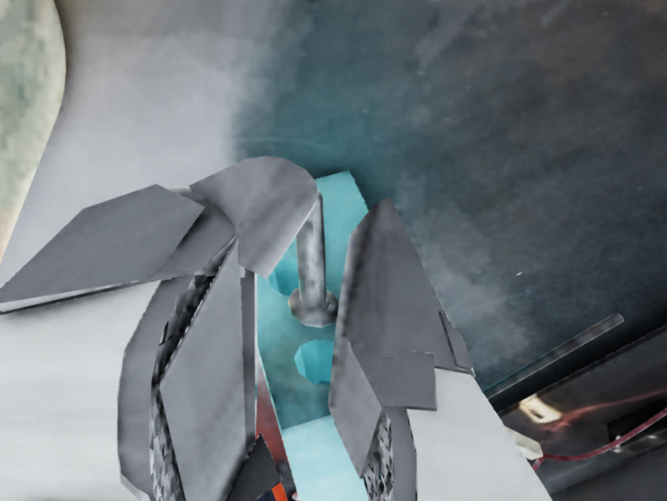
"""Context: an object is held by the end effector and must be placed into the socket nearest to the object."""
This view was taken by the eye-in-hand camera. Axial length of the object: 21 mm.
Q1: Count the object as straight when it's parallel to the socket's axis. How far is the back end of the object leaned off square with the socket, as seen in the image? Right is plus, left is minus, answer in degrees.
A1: 4.3°

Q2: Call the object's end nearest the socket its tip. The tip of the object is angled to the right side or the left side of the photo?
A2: It is angled to the left side.

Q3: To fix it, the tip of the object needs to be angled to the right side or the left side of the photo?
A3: It needs to be angled to the right side.

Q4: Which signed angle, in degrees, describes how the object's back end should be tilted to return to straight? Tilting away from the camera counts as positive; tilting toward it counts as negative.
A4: -7.8°

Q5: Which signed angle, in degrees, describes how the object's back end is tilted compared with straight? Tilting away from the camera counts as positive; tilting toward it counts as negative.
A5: +7.8°

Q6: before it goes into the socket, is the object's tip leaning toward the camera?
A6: yes
